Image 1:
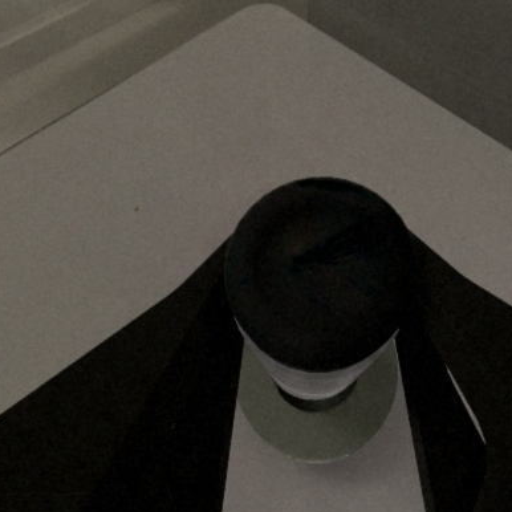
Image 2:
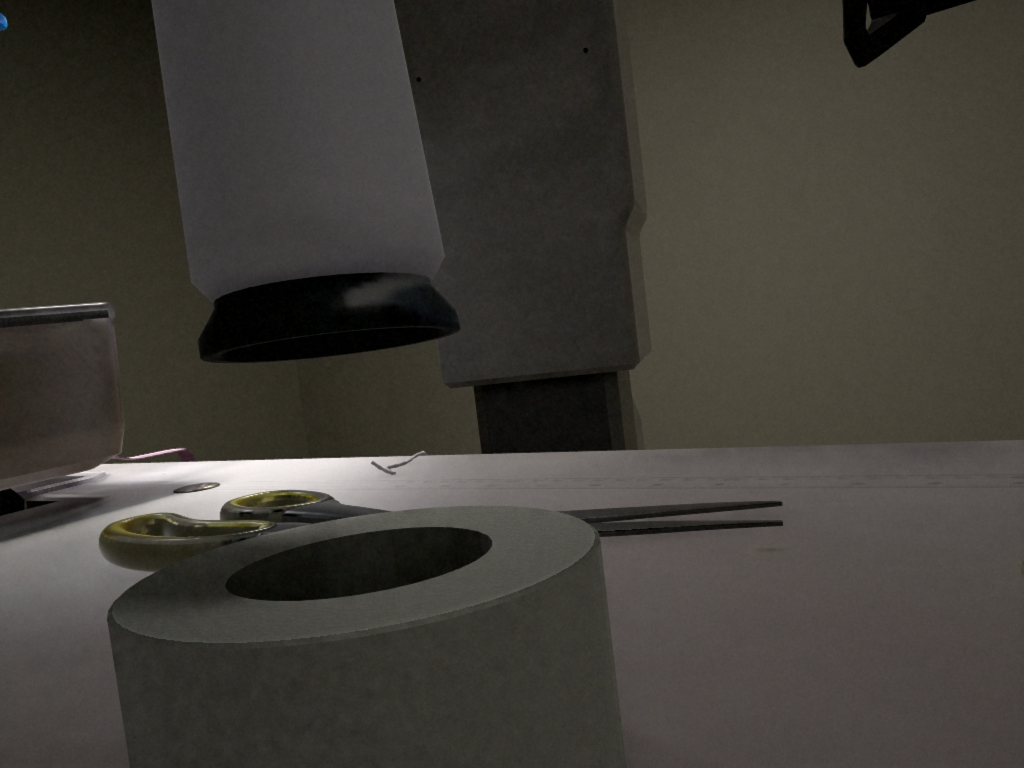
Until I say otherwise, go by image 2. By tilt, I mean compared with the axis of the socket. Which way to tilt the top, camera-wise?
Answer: Toward the camera.
